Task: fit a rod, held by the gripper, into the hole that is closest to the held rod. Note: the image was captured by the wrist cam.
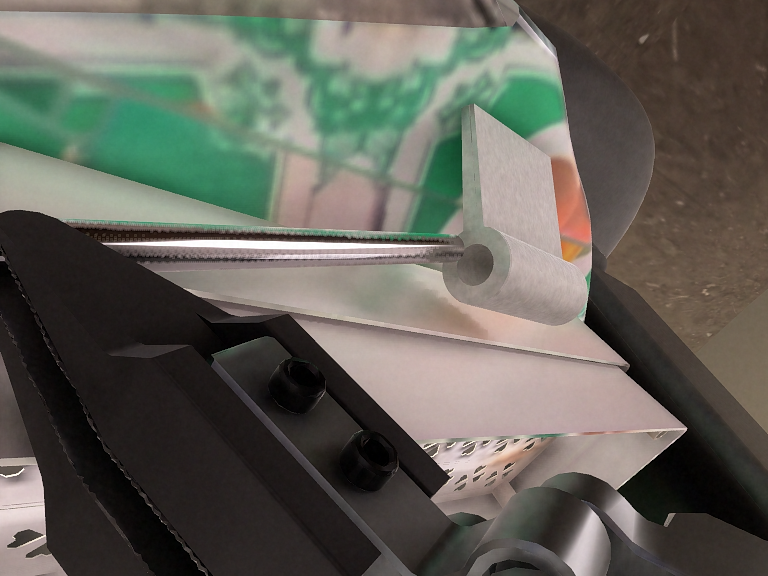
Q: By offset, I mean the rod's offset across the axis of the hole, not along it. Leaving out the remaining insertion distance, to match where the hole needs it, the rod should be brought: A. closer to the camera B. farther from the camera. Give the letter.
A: A

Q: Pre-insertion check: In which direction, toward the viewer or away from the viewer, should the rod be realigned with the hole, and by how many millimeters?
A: Toward the viewer, 6.3 mm

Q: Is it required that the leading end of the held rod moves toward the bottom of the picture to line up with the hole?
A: Yes

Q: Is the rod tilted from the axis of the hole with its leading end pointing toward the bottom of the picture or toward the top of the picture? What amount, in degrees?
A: Up, 10 degrees

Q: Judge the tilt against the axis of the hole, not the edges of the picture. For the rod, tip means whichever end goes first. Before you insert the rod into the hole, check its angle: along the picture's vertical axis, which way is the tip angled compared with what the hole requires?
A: Up

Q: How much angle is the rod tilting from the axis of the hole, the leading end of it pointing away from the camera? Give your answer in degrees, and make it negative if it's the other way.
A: +9

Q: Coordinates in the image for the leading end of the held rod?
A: [452, 248]

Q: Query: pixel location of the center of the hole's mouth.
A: [474, 264]

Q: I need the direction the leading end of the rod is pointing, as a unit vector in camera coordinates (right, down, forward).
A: [0.58, -0.05, 0.81]

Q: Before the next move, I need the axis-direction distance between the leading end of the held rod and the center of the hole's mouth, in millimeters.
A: 3.6 mm

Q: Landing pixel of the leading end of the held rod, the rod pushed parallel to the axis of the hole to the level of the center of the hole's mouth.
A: [459, 251]
